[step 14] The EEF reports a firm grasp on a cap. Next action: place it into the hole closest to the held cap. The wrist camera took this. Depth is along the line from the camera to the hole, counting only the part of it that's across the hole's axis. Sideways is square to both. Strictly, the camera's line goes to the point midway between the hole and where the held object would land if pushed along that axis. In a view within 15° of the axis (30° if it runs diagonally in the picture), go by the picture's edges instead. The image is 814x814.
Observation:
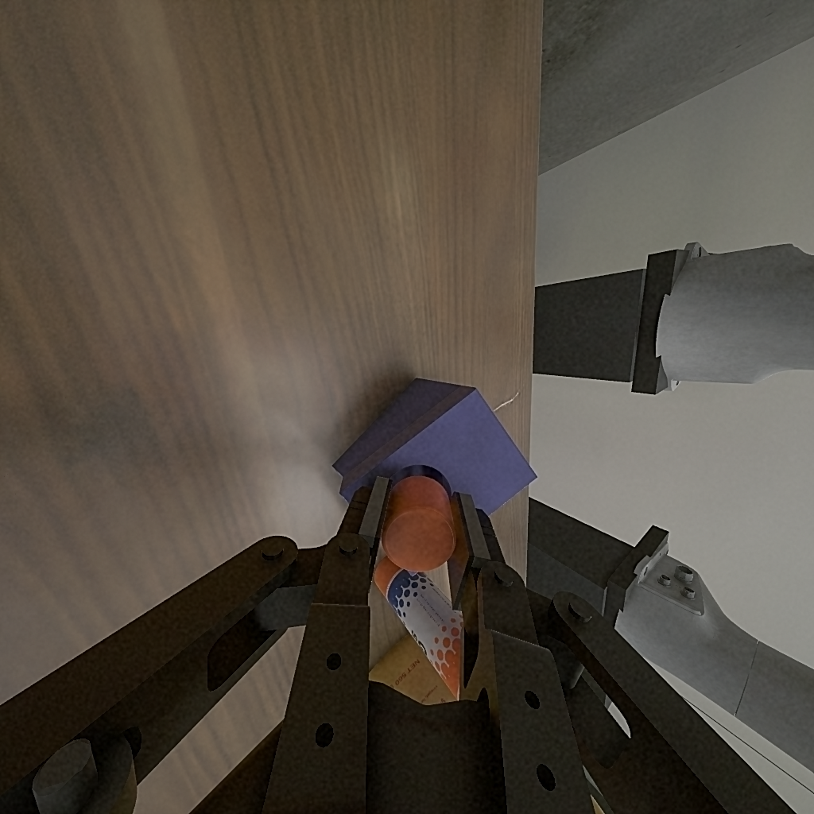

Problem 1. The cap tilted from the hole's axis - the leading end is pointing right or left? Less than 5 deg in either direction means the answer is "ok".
right

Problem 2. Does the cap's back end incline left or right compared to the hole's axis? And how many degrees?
left, 10.9 deg

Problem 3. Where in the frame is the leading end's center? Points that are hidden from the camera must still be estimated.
(418, 504)

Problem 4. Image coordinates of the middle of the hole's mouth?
(417, 499)

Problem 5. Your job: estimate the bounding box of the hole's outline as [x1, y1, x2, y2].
[381, 464, 451, 533]

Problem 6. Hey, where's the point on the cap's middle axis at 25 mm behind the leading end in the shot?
(418, 542)

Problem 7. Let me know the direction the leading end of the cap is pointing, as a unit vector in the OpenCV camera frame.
[0.04, -0.20, 0.98]

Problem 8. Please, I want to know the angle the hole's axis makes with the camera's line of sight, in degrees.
26.9 deg

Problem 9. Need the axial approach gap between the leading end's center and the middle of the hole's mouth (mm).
4.2 mm

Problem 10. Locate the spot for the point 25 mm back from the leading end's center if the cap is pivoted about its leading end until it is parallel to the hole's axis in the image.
(430, 536)
